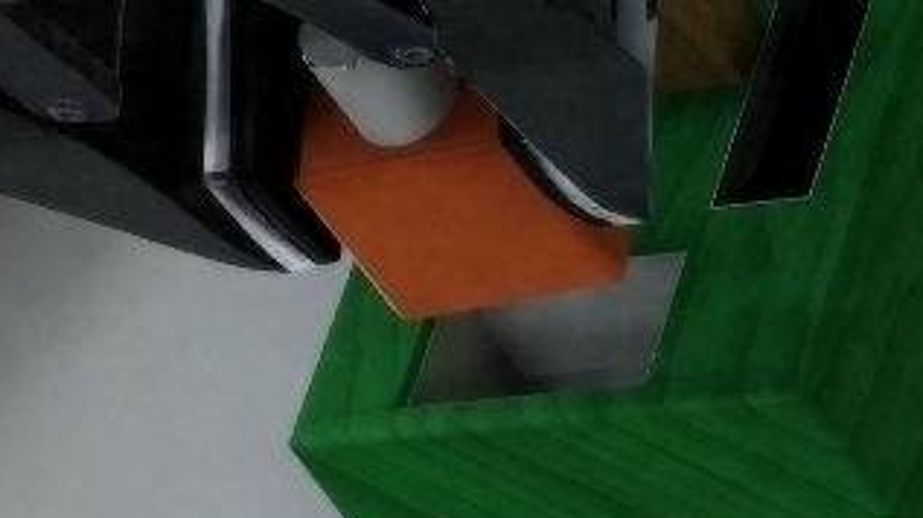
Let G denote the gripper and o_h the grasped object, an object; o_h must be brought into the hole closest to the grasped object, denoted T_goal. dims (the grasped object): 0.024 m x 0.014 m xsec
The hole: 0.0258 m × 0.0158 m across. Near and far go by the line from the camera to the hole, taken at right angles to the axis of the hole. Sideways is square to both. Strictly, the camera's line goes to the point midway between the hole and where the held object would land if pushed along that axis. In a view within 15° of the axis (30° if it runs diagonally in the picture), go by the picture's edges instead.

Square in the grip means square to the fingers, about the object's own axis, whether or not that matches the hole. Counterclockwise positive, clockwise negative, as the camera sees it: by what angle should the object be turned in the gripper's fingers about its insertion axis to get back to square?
-2.7°
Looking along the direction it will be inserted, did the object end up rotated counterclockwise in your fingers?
Yes
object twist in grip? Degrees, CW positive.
-2.7°
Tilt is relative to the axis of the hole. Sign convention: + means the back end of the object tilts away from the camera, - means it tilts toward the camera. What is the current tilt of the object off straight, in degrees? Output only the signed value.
-6.3
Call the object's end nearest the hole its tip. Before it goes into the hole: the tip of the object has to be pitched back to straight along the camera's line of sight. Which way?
Toward the lens
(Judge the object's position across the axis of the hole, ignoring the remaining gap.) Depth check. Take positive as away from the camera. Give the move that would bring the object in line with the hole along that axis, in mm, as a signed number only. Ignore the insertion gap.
+8
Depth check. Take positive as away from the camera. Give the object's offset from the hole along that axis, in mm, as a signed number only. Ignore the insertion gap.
-8
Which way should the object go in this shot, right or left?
It should go left.
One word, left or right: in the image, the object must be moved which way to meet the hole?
left
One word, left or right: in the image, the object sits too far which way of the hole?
right
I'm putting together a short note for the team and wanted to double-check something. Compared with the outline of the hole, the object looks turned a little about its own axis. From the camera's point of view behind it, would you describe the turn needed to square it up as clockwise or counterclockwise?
Clockwise
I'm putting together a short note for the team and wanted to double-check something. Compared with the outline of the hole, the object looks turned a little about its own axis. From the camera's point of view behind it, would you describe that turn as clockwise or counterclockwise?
Counterclockwise
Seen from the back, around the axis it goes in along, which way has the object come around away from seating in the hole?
Counterclockwise
